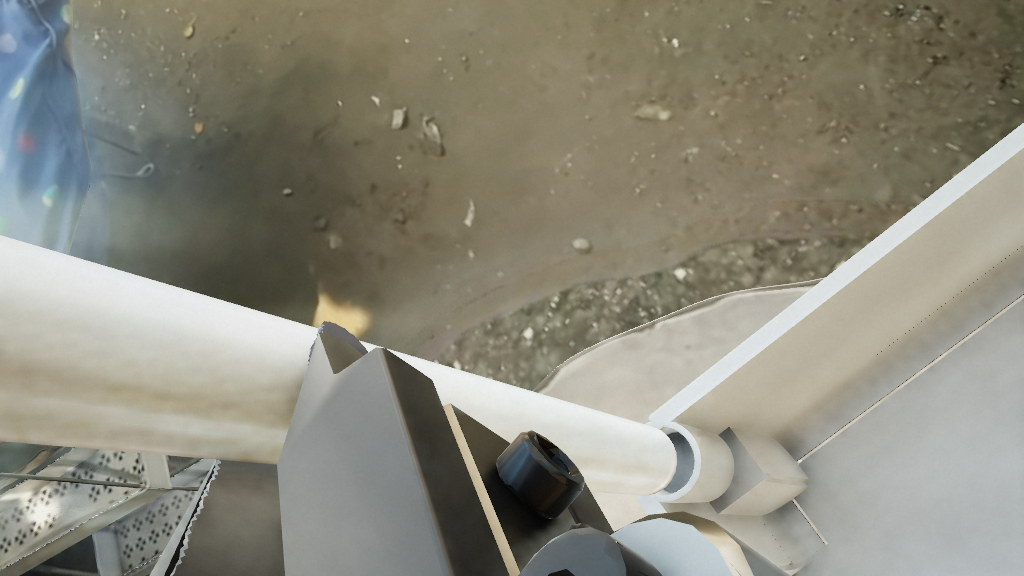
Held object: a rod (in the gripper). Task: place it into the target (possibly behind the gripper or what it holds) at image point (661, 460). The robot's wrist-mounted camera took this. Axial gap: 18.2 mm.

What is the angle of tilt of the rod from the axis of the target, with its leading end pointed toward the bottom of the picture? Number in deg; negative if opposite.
+1
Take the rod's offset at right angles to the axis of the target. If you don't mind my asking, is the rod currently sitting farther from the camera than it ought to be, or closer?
closer
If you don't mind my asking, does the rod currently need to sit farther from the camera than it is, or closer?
farther
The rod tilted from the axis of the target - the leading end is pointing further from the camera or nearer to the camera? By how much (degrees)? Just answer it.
Further, 1°
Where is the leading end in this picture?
(643, 460)
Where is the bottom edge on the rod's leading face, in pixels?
(639, 495)
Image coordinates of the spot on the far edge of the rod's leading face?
(611, 456)
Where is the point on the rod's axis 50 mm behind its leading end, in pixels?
(548, 442)
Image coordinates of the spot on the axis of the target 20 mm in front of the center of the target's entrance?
(631, 456)
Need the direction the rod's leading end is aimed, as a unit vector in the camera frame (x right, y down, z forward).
[0.43, 0.21, 0.88]
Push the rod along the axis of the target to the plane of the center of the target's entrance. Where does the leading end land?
(670, 463)
